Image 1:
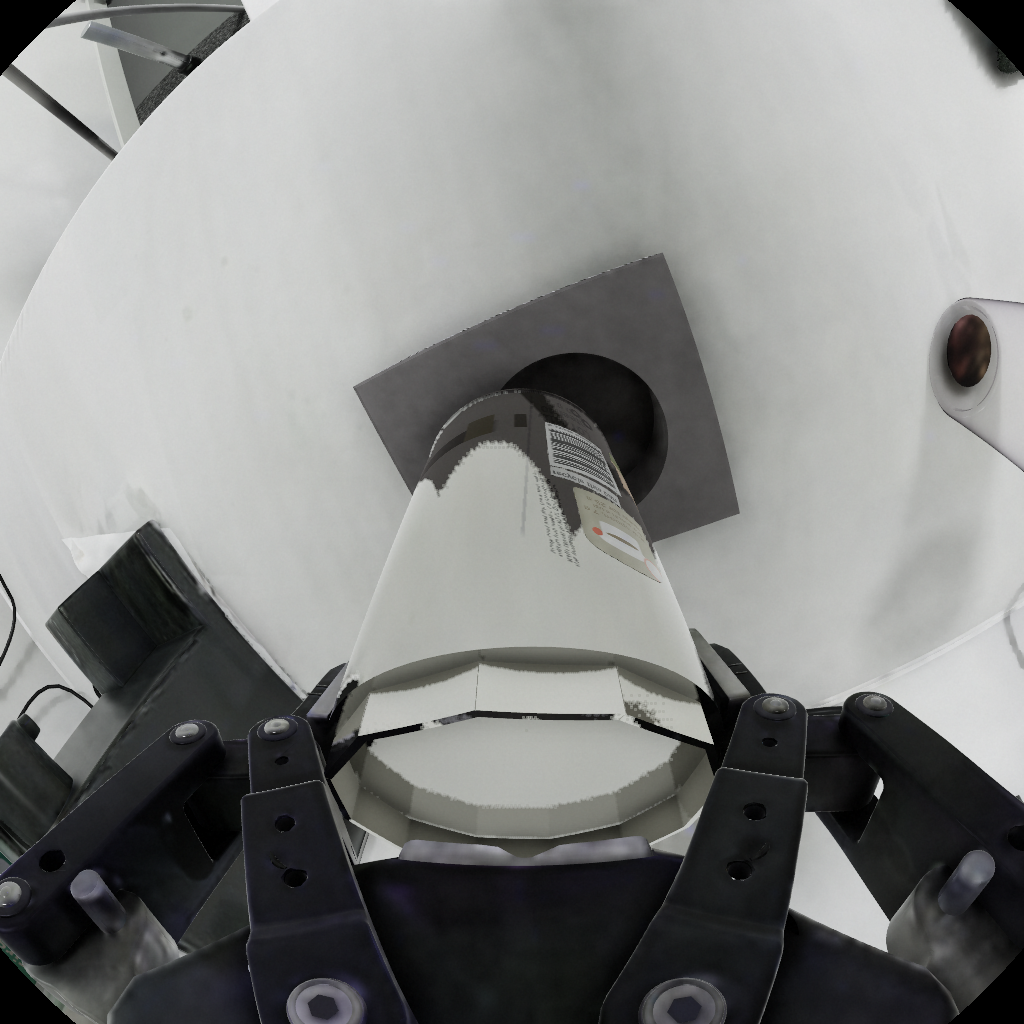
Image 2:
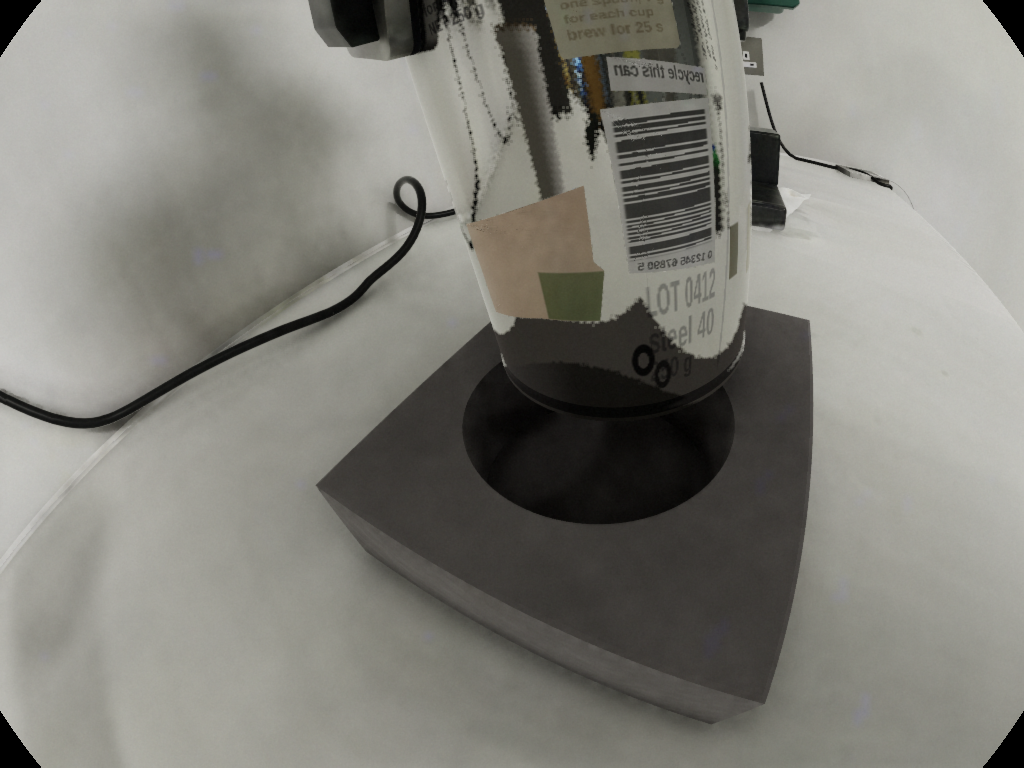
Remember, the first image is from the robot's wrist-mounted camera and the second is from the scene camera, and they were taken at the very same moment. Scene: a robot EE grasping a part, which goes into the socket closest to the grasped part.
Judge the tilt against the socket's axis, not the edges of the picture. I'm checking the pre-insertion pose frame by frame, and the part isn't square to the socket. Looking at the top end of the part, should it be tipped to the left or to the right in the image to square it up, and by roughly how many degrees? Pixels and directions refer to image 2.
To the right, about 5°
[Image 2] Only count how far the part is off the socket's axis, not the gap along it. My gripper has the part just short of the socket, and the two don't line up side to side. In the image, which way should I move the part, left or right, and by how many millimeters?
Left, 7 mm
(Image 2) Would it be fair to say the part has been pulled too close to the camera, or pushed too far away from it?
pushed
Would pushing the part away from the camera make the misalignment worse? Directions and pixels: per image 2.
Yes
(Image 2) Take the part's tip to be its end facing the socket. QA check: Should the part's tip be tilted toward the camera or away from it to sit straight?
The tip should be tilted 3° toward the camera.
